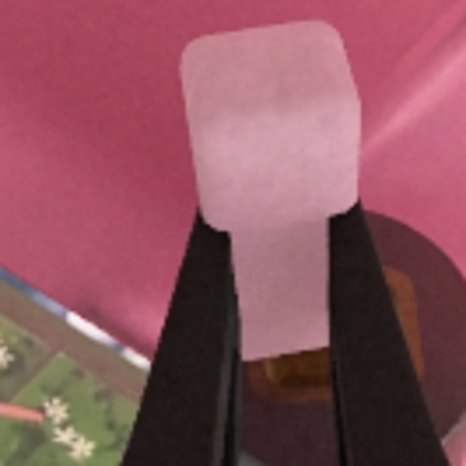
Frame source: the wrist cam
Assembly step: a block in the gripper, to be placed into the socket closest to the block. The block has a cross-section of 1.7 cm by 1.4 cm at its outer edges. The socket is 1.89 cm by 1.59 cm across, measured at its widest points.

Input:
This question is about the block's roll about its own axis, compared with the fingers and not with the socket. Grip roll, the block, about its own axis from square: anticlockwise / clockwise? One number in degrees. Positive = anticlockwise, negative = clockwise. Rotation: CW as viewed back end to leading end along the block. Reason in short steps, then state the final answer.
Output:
Across its leading end, its midline runs from [222, 322] to [341, 301]
Square in the fingers, that would run from [221, 313] to [342, 310]
So it's rolled about 9° anticlockwise
Answer: 9

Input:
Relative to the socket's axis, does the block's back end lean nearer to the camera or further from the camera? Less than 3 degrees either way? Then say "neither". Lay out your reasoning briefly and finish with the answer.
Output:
Leading end at [282, 312]
50 mm back along its center line: [267, 66]
If it were straight, that would be at [265, 64]
The difference has a component of 2.6 px nearer to the camera
At about 7.65 px/mm, that's 2.6 / 7.65 = 0.3 mm
Its back end leans asin(0.3 / 50) = 0° that way
Answer: neither

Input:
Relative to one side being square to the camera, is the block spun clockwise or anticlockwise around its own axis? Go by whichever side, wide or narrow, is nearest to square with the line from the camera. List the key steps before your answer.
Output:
Across its leading end, its midline runs from [222, 322] to [341, 301]
Square to the camera, that would run from [221, 316] to [342, 308]
So it's rolled about 7° anticlockwise
Answer: anticlockwise

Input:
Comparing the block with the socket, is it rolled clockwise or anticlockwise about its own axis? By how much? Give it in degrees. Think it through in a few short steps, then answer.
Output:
Across its leading end, its midline runs from [222, 322] to [341, 301]
Matched to the socket, that would run from [221, 314] to [342, 310]
So it's rolled about 9° anticlockwise
Answer: 9 degrees anticlockwise
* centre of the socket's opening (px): [332, 331]
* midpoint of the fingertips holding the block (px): [280, 209]
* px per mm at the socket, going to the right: 7.3
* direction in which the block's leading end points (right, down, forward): [0.03, 0.67, 0.74]
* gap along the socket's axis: 6.9 mm
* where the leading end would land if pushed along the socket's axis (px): [283, 336]
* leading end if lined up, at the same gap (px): [333, 306]
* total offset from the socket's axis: 6.8 mm
